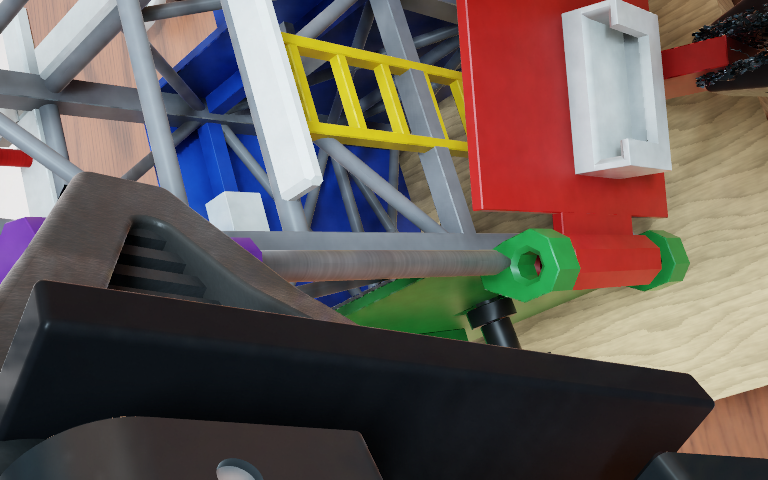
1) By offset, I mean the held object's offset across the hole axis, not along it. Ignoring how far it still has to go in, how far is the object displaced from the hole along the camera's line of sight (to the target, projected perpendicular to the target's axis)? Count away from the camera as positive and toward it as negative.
+5 mm

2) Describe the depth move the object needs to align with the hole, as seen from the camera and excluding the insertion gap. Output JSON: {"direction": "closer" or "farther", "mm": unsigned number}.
{"direction": "closer", "mm": 5}

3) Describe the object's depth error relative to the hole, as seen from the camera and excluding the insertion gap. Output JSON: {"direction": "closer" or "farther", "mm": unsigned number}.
{"direction": "farther", "mm": 5}

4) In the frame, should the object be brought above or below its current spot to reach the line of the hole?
Below

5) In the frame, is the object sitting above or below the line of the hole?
Above

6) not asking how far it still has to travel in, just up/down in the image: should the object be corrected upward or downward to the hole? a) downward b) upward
a
